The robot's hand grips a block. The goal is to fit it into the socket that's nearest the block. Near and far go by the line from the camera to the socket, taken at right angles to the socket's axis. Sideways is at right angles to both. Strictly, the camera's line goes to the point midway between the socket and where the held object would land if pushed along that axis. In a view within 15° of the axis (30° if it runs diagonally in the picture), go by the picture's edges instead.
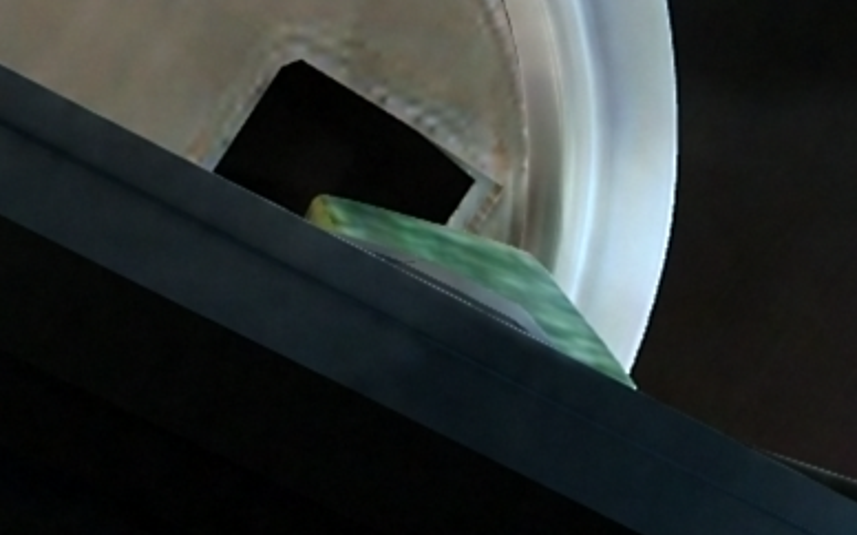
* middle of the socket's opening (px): [320, 244]
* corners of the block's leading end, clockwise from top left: [313, 184], [534, 248], [434, 452], [216, 407]
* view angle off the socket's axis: 31 degrees
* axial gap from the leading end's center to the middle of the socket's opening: 8.5 mm
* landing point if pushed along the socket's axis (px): [355, 292]
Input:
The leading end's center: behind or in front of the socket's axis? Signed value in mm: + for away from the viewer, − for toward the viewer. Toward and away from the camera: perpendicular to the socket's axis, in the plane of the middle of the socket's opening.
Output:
8.6
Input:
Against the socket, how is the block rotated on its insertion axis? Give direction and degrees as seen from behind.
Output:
Anticlockwise 13°
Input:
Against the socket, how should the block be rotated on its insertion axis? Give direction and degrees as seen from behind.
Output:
Clockwise 13°
